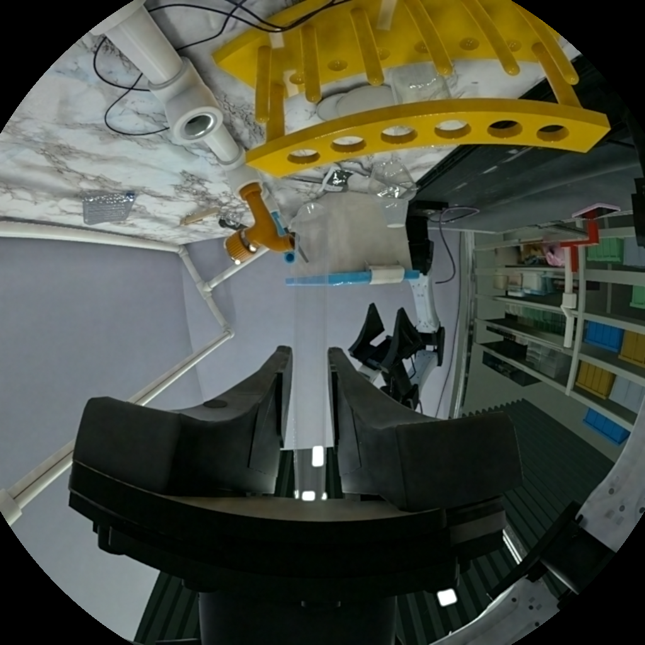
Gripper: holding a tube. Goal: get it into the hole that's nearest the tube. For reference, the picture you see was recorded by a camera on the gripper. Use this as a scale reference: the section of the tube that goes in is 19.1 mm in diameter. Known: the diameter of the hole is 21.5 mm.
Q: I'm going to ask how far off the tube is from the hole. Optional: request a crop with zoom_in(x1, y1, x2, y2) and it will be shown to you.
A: zoom_in(230, 100, 440, 310)
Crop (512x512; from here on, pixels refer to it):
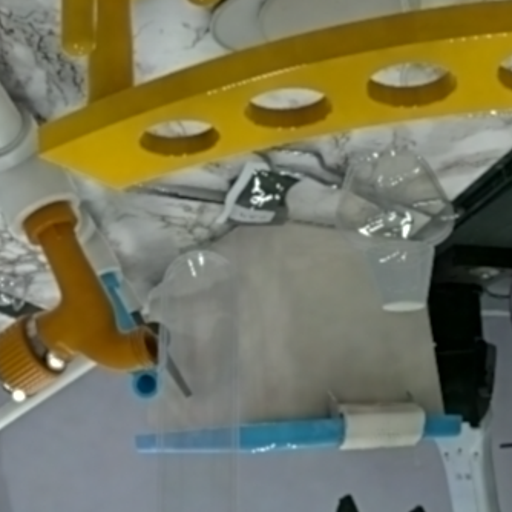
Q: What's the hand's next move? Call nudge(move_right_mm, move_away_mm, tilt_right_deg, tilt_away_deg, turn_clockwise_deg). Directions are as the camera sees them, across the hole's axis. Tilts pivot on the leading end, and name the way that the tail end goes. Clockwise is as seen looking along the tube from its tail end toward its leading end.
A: nudge(-3.8, 3.4, 5, 12, 0)
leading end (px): (201, 254)
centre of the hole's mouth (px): (179, 139)
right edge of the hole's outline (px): (220, 137)
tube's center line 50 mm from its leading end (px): (197, 443)
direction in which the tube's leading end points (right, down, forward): [0.01, -1.00, 0.03]
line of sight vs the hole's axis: 63°
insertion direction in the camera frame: [-0.07, -0.98, -0.17]
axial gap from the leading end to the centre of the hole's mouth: 36.1 mm
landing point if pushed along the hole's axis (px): (193, 133)
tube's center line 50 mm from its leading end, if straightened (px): (214, 446)
